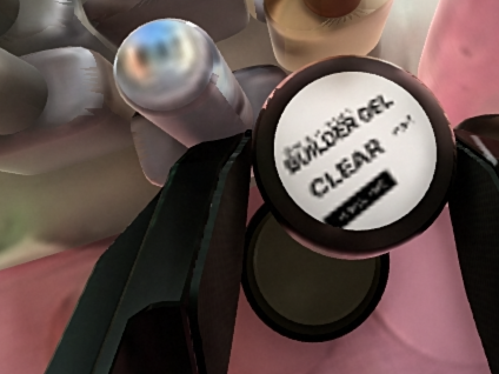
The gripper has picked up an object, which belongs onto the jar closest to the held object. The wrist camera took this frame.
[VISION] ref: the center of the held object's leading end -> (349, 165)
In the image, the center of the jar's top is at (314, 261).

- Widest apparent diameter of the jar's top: 156 px
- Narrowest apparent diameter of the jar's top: 149 px
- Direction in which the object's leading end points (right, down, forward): [-0.05, 0.33, 0.94]
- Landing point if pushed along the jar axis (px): (346, 172)
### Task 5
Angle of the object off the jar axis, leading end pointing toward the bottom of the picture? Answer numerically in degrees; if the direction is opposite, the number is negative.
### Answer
5
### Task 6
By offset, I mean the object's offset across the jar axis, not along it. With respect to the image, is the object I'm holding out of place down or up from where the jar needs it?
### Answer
up
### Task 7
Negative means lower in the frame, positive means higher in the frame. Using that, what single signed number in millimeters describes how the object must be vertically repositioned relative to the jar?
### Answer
-19.6 mm
